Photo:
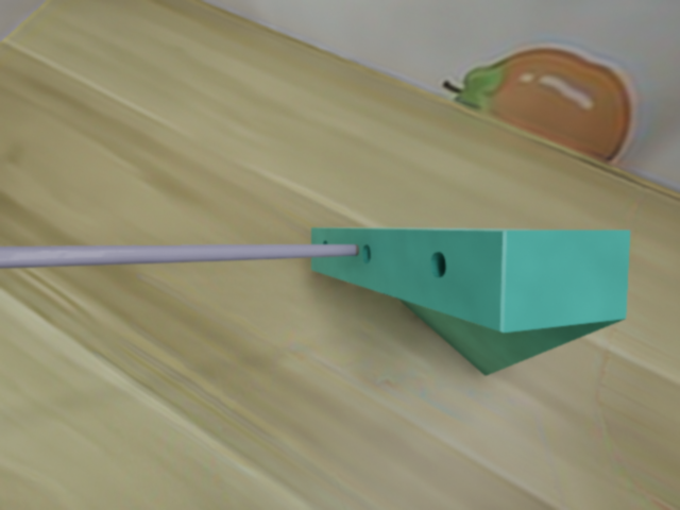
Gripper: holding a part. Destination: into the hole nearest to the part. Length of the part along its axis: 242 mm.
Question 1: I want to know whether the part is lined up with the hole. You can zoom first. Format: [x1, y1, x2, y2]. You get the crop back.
[280, 190, 400, 310]
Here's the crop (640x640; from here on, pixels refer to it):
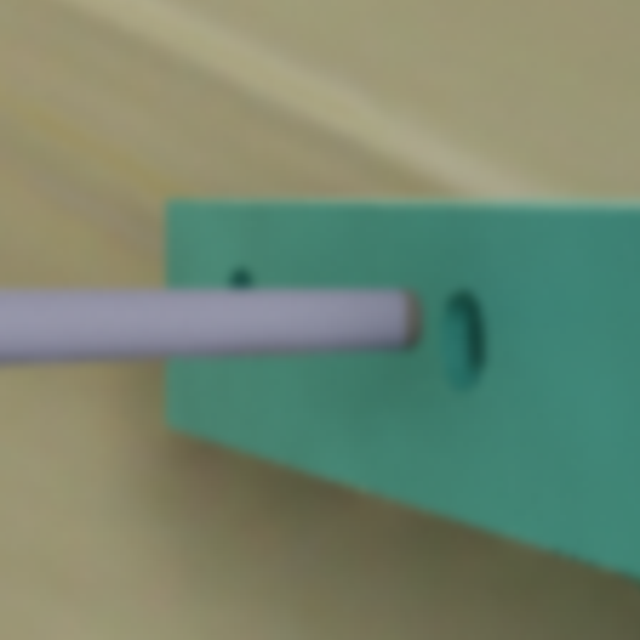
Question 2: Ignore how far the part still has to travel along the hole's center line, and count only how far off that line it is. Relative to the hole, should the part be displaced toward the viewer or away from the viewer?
Toward the viewer
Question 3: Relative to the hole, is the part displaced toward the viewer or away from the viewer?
Away from the viewer
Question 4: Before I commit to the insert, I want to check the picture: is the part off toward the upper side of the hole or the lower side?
It's off toward the upper side in the picture.
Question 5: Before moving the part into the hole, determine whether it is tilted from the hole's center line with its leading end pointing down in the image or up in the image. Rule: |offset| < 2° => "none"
none
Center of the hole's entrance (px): (462, 341)
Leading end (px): (412, 319)
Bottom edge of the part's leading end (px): (413, 350)
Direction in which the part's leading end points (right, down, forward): [0.93, -0.02, 0.37]
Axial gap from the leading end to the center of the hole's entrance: 2 mm
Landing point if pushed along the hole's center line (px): (444, 318)
